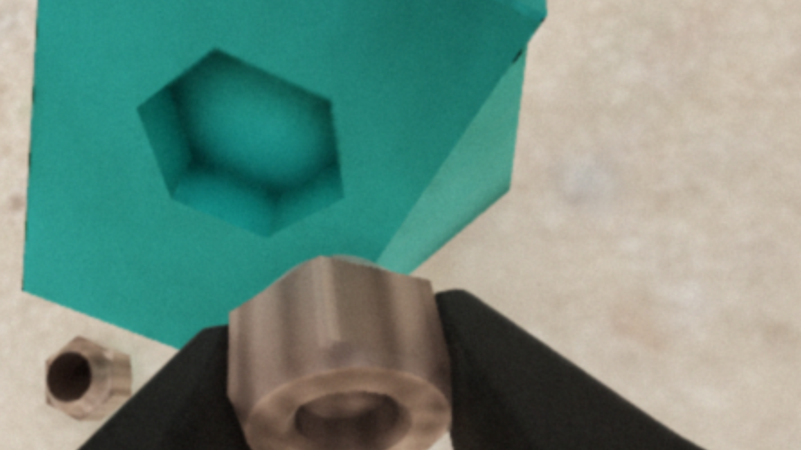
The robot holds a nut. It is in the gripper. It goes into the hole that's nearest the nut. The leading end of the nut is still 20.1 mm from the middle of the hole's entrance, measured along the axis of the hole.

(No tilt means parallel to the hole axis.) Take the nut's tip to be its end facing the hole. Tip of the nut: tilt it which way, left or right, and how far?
14° to the right

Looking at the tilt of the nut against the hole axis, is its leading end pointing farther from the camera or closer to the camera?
farther
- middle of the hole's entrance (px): (243, 154)
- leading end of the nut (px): (333, 299)
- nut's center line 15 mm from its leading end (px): (347, 423)
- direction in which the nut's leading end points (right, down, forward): [-0.08, -0.74, 0.66]
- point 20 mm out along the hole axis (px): (193, 268)
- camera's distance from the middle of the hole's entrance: 8.8 cm
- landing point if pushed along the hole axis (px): (361, 178)
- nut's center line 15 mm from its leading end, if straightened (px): (303, 422)
